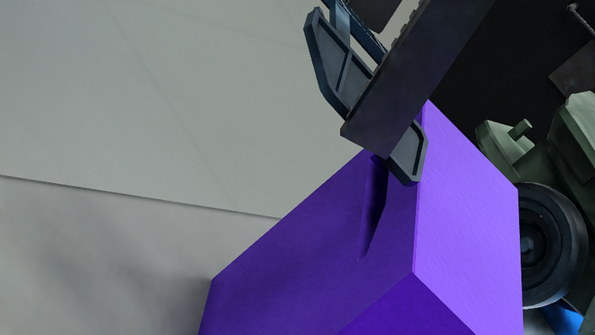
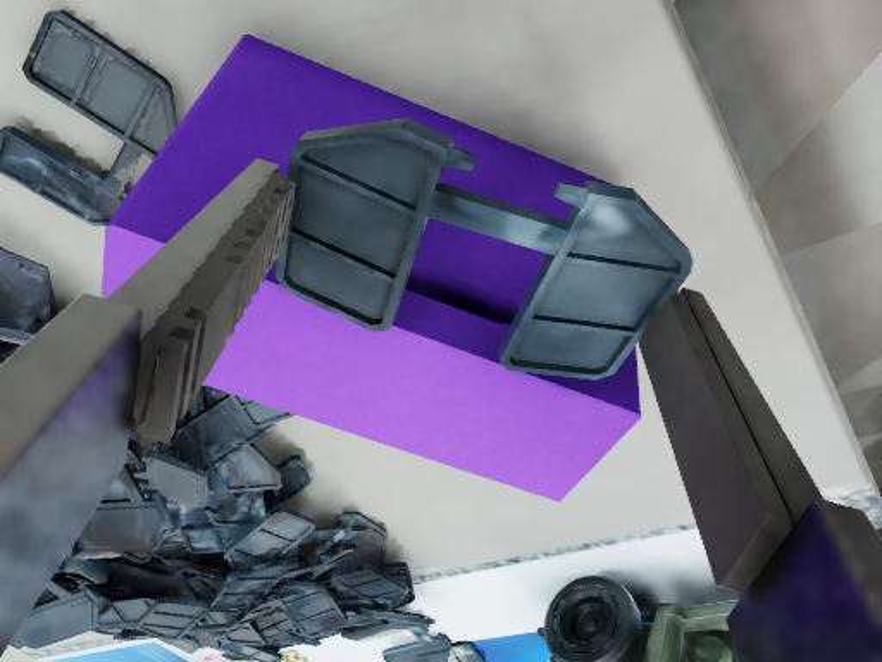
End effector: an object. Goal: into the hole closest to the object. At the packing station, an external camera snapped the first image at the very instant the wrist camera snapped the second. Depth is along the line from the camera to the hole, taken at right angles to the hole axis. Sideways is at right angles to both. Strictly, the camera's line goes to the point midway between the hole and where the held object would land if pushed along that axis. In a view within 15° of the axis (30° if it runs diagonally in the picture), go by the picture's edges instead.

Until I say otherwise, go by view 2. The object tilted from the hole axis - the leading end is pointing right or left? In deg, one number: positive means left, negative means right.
-4
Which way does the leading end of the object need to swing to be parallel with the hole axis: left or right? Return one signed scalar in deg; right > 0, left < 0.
-4
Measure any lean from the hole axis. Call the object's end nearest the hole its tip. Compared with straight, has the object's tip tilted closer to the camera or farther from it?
Farther from the camera.
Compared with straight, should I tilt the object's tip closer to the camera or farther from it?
Closer to the camera.
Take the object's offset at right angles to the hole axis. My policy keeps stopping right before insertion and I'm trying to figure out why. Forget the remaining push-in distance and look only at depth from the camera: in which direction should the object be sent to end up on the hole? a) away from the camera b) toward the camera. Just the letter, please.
a
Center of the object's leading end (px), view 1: (416, 126)
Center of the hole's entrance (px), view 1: (375, 197)
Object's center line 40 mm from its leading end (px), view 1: (314, 10)
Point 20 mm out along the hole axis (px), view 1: (320, 143)
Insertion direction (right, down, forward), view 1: [0.69, 0.68, 0.23]
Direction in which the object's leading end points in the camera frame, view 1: [0.64, 0.69, 0.34]
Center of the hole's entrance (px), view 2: (450, 291)
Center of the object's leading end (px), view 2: (443, 338)
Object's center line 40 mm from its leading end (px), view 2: (513, 174)
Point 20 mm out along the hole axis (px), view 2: (487, 221)
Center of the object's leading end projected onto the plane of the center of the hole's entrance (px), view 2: (430, 363)
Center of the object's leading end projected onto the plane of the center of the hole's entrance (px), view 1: (437, 146)
